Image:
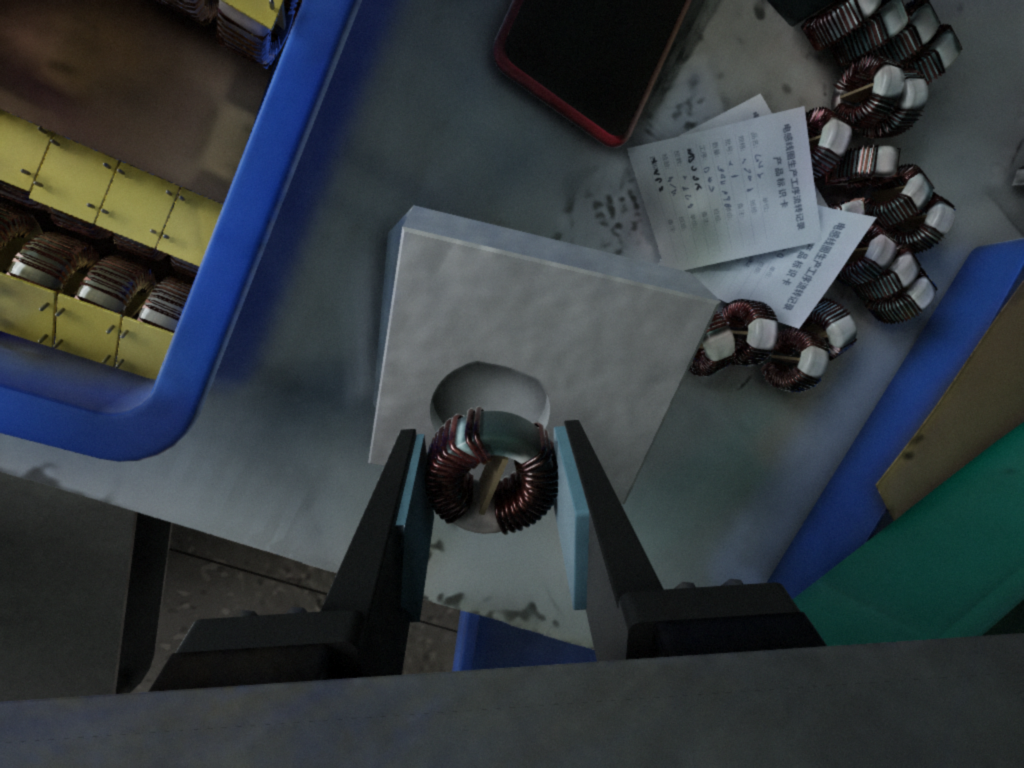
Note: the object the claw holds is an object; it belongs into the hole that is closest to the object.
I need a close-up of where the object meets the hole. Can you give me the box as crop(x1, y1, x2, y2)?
crop(340, 270, 580, 510)
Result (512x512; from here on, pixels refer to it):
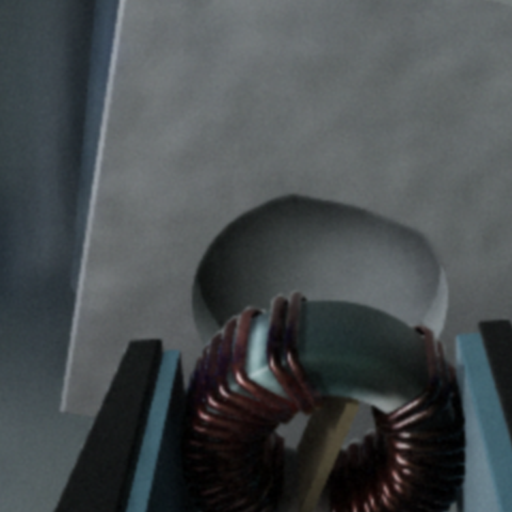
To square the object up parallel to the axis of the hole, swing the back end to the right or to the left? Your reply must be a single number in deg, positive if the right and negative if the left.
-0.3
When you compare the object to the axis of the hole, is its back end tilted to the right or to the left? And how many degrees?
right, 0.3°
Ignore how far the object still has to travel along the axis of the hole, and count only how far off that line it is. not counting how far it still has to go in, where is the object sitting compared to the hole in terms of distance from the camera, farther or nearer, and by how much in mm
nearer, 5.5 mm
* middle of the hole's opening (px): [320, 304]
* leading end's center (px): [323, 389]
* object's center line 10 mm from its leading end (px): [325, 437]
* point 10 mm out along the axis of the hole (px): [321, 340]
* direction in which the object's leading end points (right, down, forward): [-0.05, -0.52, 0.85]
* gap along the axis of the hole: 29.1 mm
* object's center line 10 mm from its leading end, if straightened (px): [324, 437]
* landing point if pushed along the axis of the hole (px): [321, 276]
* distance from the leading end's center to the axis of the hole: 5.5 mm
